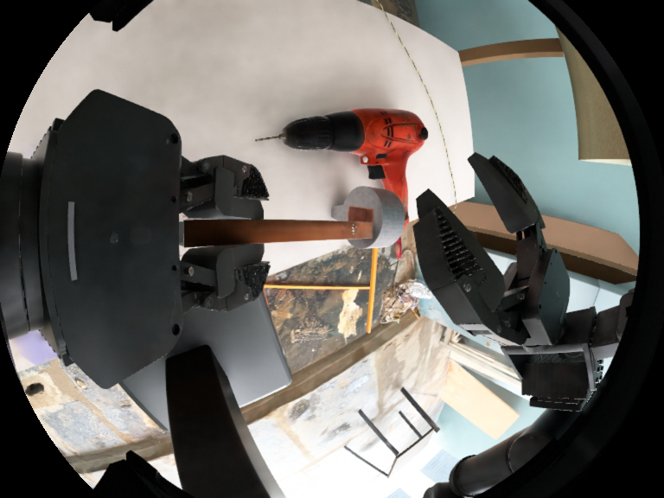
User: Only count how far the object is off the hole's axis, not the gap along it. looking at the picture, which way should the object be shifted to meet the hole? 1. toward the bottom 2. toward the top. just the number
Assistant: 2

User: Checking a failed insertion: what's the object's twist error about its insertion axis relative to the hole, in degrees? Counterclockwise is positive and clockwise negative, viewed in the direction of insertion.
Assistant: 8°

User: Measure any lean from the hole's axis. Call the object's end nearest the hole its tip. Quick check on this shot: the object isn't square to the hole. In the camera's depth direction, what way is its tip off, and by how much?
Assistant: Away from the camera, 9°

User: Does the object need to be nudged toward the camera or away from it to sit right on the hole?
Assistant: Away from it

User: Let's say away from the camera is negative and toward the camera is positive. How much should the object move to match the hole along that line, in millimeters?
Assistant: -6.7 mm

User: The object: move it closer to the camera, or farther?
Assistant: Farther
